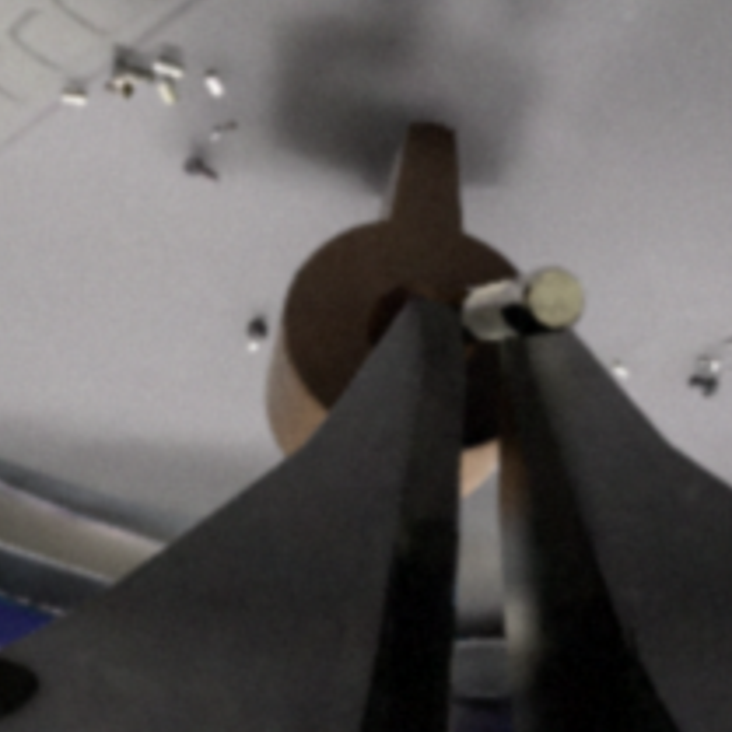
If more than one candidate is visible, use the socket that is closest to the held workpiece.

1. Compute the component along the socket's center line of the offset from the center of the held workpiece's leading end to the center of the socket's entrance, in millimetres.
11.1 mm
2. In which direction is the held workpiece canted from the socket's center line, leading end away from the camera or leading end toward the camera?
Away
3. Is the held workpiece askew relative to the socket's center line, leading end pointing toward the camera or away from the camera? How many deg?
Away, 19°
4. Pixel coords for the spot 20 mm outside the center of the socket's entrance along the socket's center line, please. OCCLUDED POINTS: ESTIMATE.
(468, 226)
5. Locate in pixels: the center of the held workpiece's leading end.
(468, 317)
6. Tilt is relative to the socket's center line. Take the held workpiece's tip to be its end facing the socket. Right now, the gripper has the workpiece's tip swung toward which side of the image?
Left
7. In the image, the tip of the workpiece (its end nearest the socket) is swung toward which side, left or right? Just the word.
left
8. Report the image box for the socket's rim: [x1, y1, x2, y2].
[367, 285, 473, 379]
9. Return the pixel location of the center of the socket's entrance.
(420, 331)
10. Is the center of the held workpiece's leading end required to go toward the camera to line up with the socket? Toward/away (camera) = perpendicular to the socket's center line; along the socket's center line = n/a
No
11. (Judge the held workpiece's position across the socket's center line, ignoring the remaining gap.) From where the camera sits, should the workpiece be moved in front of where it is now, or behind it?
behind
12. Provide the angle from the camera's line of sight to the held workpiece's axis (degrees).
20°
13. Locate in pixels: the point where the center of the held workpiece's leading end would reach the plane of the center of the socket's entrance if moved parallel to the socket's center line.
(442, 369)
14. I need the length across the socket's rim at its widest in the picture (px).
108 px
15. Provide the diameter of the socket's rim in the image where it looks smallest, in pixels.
91 px
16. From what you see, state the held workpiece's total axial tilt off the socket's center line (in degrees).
24°
